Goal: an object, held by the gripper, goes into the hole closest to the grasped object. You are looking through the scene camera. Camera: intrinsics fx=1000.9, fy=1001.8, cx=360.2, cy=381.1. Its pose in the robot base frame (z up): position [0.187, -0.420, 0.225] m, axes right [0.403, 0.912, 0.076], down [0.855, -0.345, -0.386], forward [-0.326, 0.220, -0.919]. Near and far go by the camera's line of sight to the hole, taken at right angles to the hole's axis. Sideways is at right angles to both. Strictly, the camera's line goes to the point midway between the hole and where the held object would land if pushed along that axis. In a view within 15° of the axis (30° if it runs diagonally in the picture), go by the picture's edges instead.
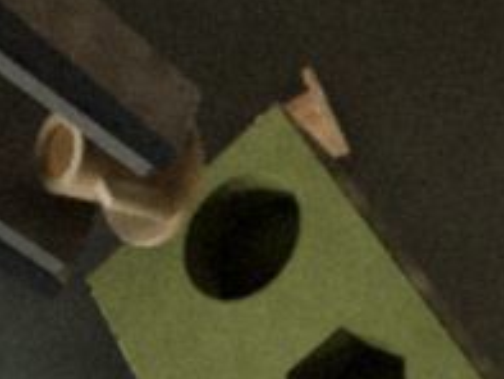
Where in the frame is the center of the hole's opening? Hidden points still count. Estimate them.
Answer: (240, 235)
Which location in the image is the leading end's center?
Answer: (155, 173)
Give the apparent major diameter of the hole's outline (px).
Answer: 138
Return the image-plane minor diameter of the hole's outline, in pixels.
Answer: 104
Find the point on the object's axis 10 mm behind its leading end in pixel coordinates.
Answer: (105, 161)
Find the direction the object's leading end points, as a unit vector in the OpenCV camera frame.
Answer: [0.62, 0.02, 0.78]
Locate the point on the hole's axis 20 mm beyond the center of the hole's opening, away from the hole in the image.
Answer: (172, 186)
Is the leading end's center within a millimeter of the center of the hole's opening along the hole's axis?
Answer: no
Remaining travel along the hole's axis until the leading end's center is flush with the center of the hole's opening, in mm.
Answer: 21.4 mm
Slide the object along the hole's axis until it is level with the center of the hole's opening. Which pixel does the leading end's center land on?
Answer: (228, 226)
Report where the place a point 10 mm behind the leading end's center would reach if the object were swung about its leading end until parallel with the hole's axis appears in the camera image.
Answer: (115, 144)
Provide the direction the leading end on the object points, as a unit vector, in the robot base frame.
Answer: [0.02, 0.73, -0.68]
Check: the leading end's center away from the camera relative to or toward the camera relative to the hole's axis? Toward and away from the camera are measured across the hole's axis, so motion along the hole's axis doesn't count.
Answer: away
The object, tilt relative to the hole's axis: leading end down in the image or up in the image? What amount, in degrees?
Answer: 17.9 degrees up
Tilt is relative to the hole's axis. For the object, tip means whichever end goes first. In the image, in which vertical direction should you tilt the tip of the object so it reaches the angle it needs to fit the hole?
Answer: Down
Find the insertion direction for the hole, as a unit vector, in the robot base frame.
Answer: [0.14, 0.50, -0.86]
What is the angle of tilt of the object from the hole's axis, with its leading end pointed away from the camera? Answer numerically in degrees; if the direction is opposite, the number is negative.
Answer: -1.6
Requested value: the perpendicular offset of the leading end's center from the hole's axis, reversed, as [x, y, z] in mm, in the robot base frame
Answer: [3.2, 1.1, 1.2]
